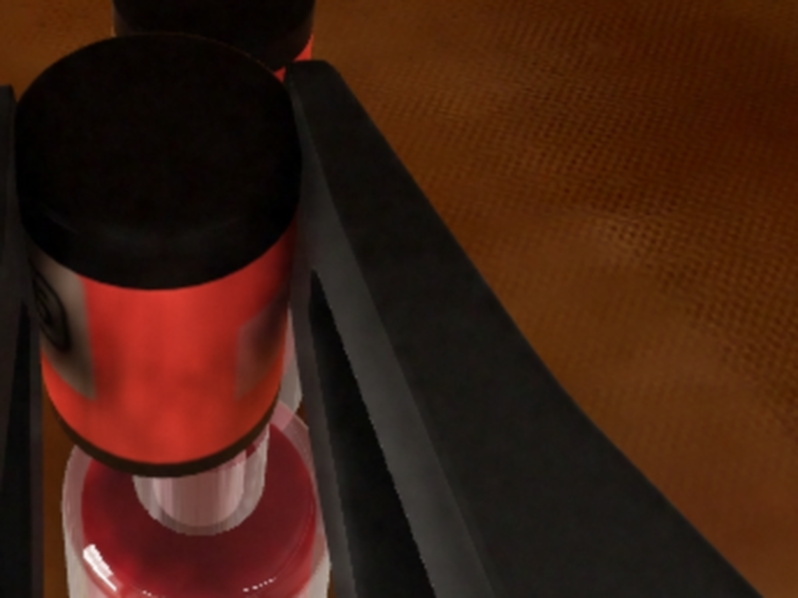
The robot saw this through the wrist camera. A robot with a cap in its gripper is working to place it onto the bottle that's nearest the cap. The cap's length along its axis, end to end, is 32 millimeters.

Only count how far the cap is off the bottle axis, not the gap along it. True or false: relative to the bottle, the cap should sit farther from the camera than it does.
False
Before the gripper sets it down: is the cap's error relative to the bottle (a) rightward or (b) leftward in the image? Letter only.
b
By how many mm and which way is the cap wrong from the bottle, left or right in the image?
3.4 mm left
